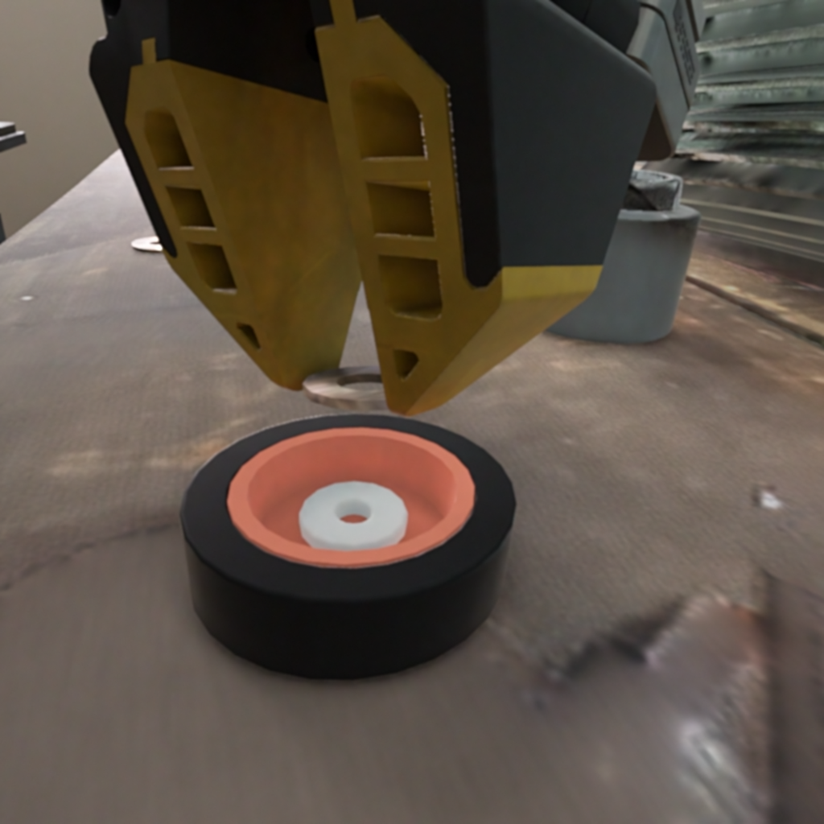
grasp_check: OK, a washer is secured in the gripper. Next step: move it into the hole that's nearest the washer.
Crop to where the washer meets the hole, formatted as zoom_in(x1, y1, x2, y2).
zoom_in(210, 230, 580, 600)
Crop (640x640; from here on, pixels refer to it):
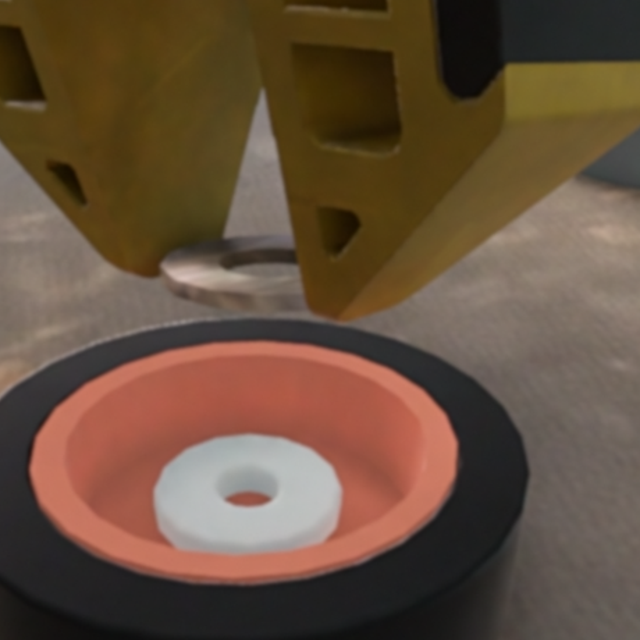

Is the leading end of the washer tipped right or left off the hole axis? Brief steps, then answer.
Leading end at (274, 278)
10 mm back along its center line: (274, 195)
If it were straight, that would be at (276, 200)
The difference has a component of 2.6 px left
At about 8.7 px/mm, that's 2.6 / 8.7 = 0.3 mm
Its rear end leans asin(0.3 / 10) = 2° that way, so its leading end points right
Answer: Right

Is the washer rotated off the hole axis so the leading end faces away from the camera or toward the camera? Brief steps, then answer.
Leading end at (274, 278)
10 mm back along its center line: (274, 195)
If it were straight, that would be at (276, 200)
The difference has a component of 5.4 px away from the camera
At about 3.25 px/mm, that's 5.4 / 3.25 = 1.7 mm
Its rear end leans asin(1.7 / 10) = 10° that way, so its leading end points toward the camera
Answer: Toward

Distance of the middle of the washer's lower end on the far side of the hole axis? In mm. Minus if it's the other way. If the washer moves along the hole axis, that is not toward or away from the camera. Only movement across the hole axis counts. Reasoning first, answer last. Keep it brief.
Leading end at (274, 278), hole at (249, 439)
Gap along the axis ≈ 21.4 mm
Pushed straight in, it lands at (269, 429)
Its miss has a component of 11.0 px away from the camera
Scale that way ≈ 4.45 px/mm
Offset = 11.0 / 4.45 = 2.5 mm
Answer: 2.5
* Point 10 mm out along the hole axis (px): (250, 371)
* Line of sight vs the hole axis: 56°
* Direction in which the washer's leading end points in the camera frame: [-0.02, 0.95, 0.31]
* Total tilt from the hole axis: 10°
